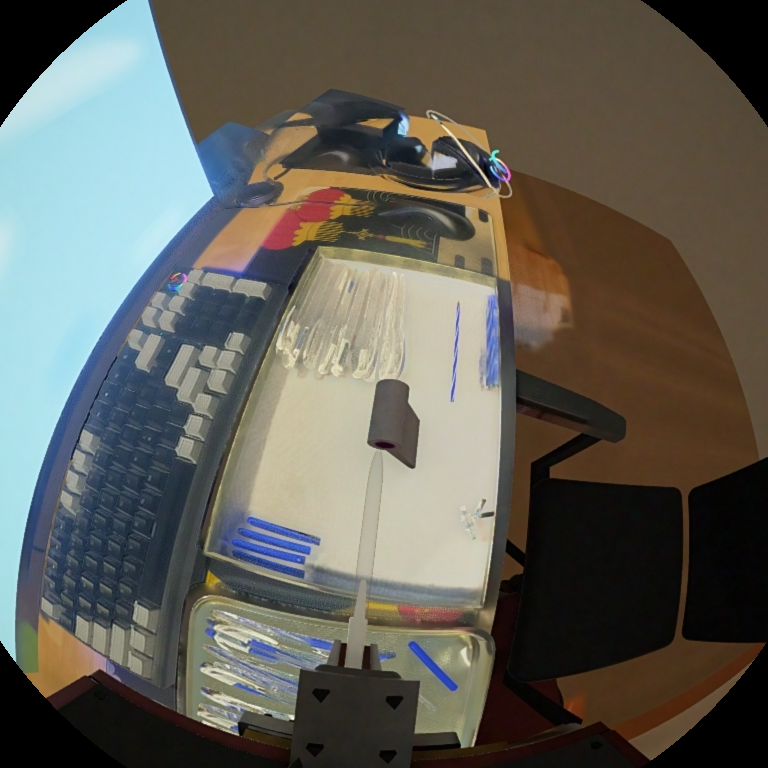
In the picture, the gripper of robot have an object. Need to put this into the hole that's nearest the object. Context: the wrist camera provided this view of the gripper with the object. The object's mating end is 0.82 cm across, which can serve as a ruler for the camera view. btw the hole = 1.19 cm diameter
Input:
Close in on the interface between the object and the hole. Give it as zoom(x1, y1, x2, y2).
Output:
zoom(330, 400, 430, 500)
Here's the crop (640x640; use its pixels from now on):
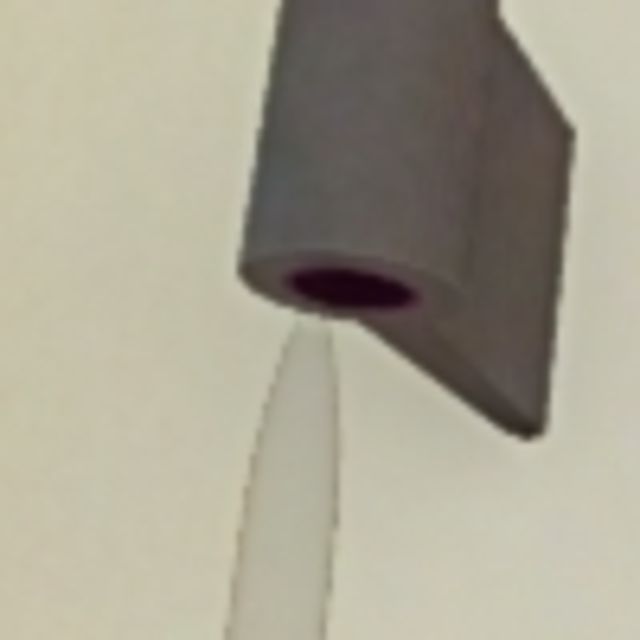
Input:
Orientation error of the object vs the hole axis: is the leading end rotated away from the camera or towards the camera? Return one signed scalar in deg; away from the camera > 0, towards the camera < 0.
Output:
11
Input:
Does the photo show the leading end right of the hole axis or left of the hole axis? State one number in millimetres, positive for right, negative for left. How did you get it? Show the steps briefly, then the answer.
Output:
Leading end at (312,323), hole at (351,290)
Gap along the axis ≈ 2.5 mm
Pushed straight in, it lands at (315,299)
Its miss has a component of 34.4 px left
Scale that way ≈ 10.46 px/mm
Offset = 34.4 / 10.46 = 3.3 mm
So: -3.3
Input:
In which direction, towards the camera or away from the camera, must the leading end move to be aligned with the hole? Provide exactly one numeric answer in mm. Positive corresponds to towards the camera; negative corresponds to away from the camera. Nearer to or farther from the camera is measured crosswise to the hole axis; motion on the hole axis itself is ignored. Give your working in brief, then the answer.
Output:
Leading end at (312,323), hole at (351,290)
Gap along the axis ≈ 2.5 mm
Pushed straight in, it lands at (315,299)
Its miss has a component of 14.1 px away from the camera
Scale that way ≈ 3.05 px/mm
Offset = 14.1 / 3.05 = 4.6 mm
So: 4.6
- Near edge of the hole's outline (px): (355,271)
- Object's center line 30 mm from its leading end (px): (277,616)
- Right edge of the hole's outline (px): (414,298)
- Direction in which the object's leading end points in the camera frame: [0.10, -0.77, 0.63]
